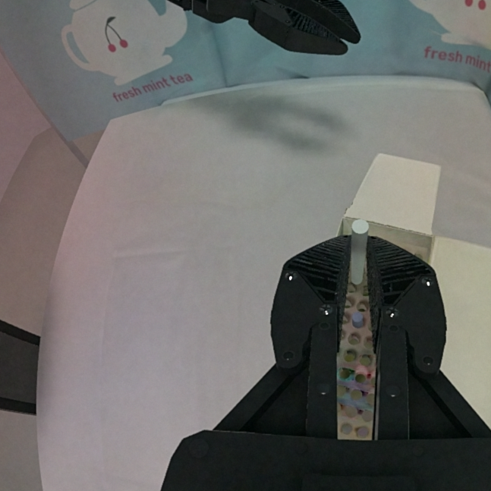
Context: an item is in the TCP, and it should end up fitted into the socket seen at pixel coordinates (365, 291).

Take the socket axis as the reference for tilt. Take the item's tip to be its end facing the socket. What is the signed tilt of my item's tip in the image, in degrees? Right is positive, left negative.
-2°
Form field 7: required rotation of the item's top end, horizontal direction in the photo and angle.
Left, 2°
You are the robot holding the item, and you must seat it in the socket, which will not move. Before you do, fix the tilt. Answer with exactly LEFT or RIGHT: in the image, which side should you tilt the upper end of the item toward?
LEFT
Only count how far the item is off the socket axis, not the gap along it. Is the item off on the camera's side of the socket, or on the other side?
the camera's side
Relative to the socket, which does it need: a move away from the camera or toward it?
away
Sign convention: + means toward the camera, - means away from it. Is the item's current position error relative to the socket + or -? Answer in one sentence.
The error is +.
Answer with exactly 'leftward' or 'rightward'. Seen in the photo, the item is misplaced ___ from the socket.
leftward
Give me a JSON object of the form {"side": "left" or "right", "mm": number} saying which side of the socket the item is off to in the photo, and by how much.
{"side": "left", "mm": 7.0}
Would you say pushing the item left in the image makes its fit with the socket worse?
Yes
